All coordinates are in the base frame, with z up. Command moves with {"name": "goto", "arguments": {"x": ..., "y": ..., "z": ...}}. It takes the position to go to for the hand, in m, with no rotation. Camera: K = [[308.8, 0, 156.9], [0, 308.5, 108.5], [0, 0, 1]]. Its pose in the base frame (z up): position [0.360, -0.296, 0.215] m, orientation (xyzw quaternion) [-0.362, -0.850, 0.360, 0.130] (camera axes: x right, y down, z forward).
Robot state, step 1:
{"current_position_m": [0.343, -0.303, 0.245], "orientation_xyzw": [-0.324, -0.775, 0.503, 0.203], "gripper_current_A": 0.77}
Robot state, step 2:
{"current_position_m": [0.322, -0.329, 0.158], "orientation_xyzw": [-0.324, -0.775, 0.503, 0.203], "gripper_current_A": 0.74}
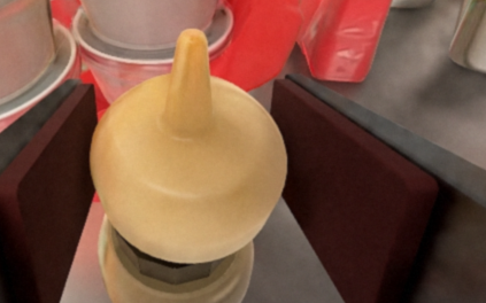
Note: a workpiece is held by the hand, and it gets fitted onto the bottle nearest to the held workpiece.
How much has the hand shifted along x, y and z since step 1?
[-0.021, -0.026, -0.087]
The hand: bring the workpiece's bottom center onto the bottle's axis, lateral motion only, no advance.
{"name": "goto", "arguments": {"x": 0.323, "y": -0.331, "z": 0.158}}
